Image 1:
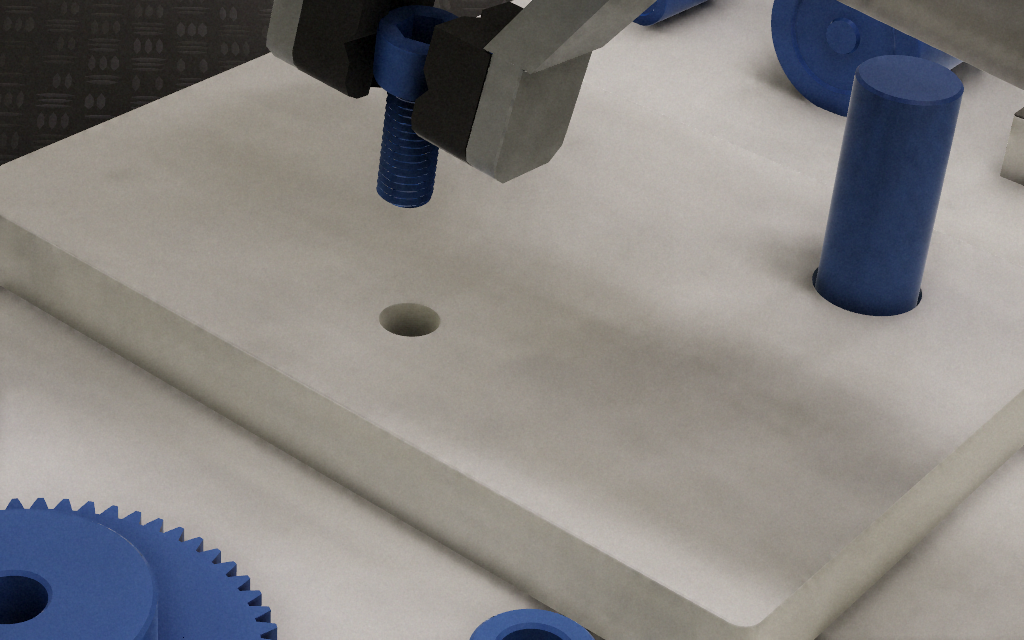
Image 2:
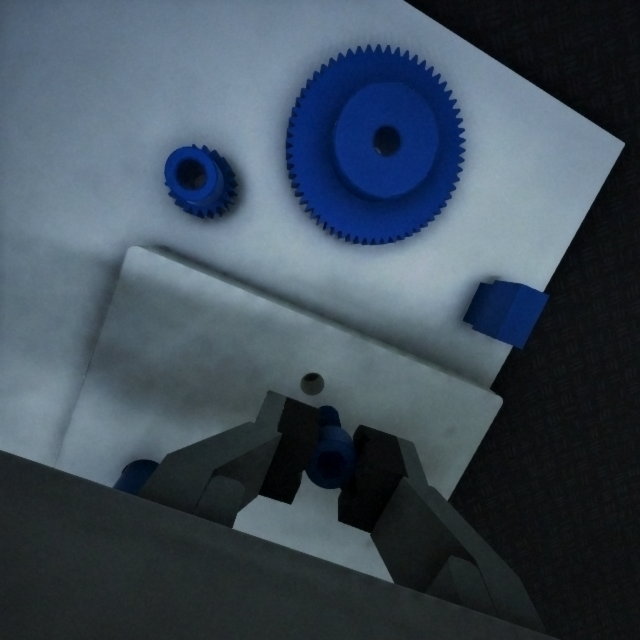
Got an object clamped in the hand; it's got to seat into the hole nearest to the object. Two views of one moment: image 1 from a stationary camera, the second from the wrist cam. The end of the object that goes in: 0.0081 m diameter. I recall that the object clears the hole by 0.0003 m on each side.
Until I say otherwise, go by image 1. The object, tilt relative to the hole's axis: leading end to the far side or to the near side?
far side
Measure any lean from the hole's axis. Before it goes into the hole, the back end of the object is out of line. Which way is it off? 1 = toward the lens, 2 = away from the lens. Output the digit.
1
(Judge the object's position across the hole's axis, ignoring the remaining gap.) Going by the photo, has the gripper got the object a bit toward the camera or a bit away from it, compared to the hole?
A bit away from the camera, 3.7 mm.
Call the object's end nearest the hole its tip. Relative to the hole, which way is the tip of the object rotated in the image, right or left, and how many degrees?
Left, 3 degrees
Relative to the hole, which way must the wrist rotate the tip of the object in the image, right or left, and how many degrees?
Right, 3 degrees
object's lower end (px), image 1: (404, 192)
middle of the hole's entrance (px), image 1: (409, 318)
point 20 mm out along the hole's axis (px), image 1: (417, 201)
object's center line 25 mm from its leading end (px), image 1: (422, 45)
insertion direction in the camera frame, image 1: [-0.08, 0.84, 0.54]
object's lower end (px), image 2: (326, 416)
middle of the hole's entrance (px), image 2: (312, 384)
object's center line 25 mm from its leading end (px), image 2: (330, 458)
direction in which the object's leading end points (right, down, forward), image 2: [-0.02, -0.11, 0.99]
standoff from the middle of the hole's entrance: 1.92 cm
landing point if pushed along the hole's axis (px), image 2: (319, 391)
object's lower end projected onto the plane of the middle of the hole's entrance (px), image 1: (397, 304)
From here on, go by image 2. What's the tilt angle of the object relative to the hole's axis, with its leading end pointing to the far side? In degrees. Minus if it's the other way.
+7
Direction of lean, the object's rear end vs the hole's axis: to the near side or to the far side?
near side
